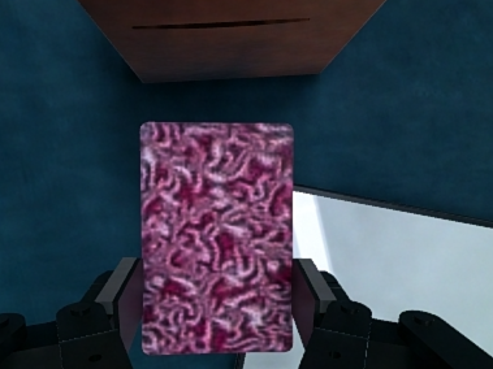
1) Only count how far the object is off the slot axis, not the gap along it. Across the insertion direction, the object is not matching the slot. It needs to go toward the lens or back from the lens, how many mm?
Toward the lens, 10.4 mm.
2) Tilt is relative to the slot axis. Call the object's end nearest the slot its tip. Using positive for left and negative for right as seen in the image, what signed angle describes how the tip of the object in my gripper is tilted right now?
-3.9°
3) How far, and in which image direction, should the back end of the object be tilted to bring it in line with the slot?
3.9° to the right
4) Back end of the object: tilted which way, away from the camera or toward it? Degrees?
Toward the camera, 3.9°
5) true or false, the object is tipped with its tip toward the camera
false
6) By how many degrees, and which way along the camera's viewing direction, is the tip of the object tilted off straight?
3.9° away from the camera
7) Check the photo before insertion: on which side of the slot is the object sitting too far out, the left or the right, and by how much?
The left, 4.1 mm
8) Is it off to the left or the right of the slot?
left
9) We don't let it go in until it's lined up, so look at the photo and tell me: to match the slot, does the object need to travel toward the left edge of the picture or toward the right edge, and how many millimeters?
Toward the right edge, 4.1 mm
